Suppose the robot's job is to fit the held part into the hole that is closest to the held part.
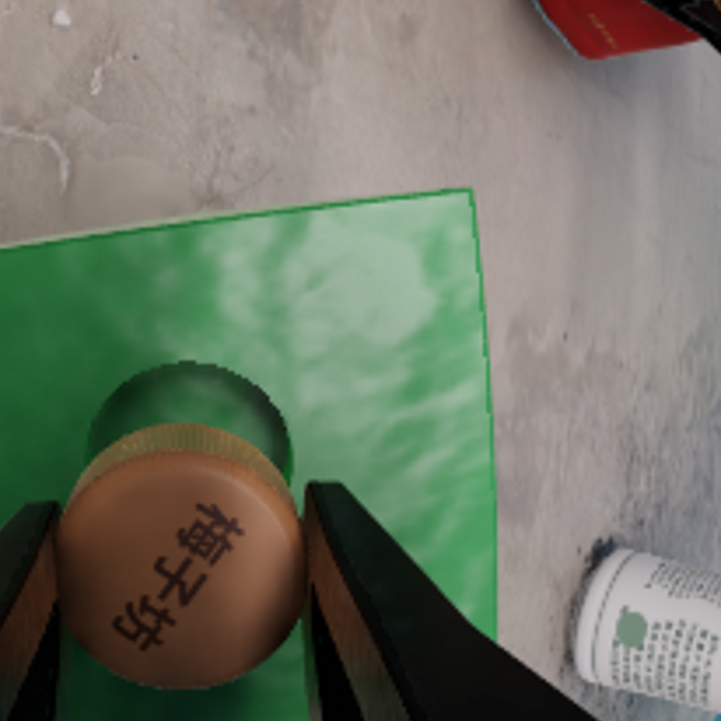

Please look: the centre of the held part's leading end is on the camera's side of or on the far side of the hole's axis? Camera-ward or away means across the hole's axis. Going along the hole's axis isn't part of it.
Far side
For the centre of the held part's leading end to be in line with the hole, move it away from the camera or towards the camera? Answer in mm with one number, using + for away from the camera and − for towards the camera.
-2.3
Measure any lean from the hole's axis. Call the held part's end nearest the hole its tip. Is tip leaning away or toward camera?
away
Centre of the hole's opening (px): (188, 464)
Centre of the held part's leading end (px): (181, 537)
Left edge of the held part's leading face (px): (64, 529)
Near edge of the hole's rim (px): (193, 361)
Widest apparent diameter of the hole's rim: 209 px
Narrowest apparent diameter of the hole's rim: 197 px
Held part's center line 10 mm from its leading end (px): (180, 564)
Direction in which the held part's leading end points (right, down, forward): [0.01, -0.09, 1.00]
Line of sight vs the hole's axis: 18 degrees
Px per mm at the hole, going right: 6.5
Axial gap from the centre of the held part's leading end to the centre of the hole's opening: 23.8 mm
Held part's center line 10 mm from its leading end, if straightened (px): (179, 569)
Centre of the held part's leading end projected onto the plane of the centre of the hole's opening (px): (185, 478)
